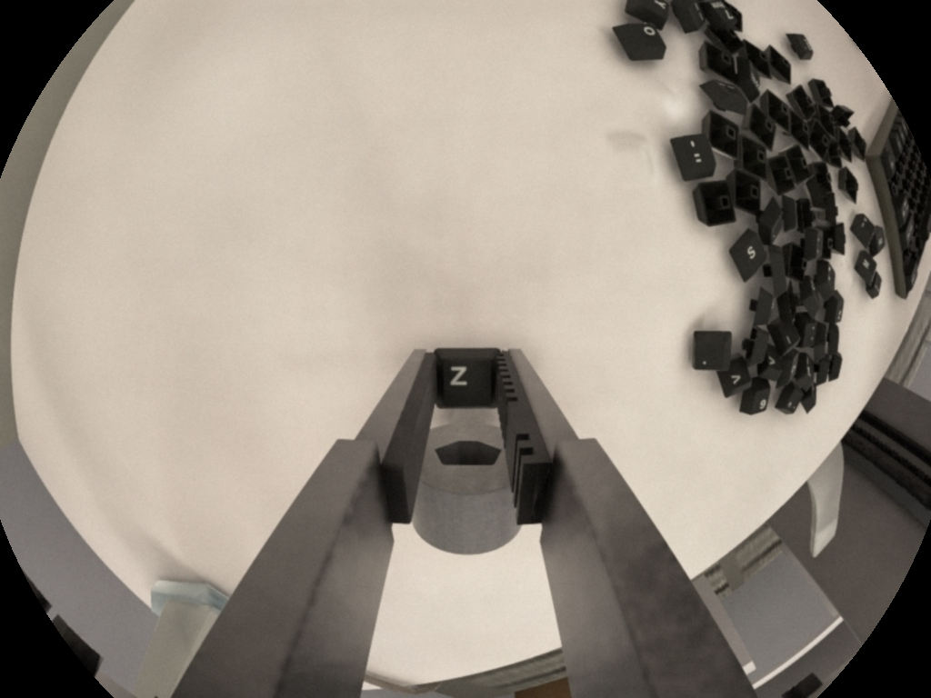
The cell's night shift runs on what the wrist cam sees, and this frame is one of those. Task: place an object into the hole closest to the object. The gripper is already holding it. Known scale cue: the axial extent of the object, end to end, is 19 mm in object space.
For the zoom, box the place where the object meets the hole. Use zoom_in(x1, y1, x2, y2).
zoom_in(390, 290, 580, 480)
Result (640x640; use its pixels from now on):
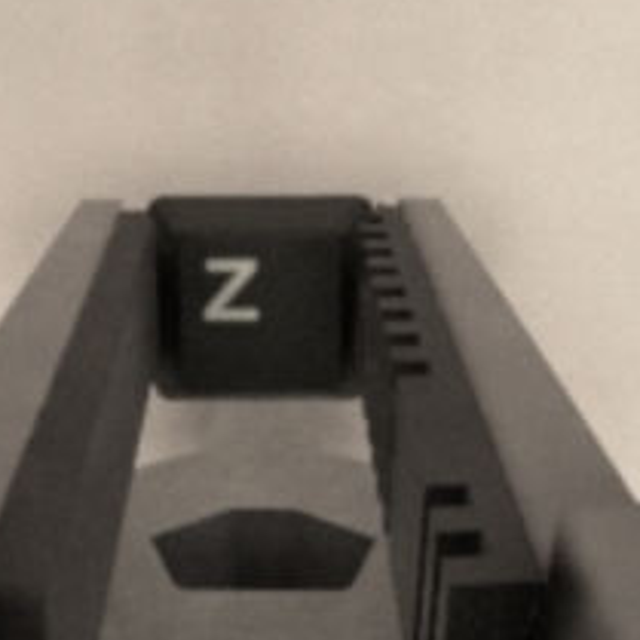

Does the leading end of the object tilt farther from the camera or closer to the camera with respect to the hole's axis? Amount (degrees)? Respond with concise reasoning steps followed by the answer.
Leading end at (261, 407)
10 mm back along its center line: (260, 299)
If it were straight, that would be at (262, 299)
The difference has a component of 0.4 px closer to the camera
At about 4.5 px/mm, that's 0.4 / 4.5 = 0.1 mm
Its back end leans asin(0.1 / 10) = 1° that way, so its leading end points farther from the camera
Final answer: Farther, 1 degree

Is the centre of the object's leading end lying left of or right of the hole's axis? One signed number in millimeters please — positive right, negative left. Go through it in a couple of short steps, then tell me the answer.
Leading end at (261, 407), hole at (263, 547)
Gap along the axis ≈ 9.9 mm
Pushed straight in, it lands at (260, 506)
Its miss has a component of 3.2 px left
Scale that way ≈ 11.6 px/mm
Offset = 3.2 / 11.6 = 0.3 mm
Final answer: -0.3

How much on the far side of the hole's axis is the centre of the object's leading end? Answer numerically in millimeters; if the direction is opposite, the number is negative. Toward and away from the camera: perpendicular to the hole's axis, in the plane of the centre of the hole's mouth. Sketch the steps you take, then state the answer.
Leading end at (261, 407), hole at (263, 547)
Gap along the axis ≈ 9.9 mm
Pushed straight in, it lands at (260, 506)
Its miss has a component of 41.3 px farther from the camera
Scale that way ≈ 6.22 px/mm
Offset = 41.3 / 6.22 = 6.6 mm
Final answer: 6.6
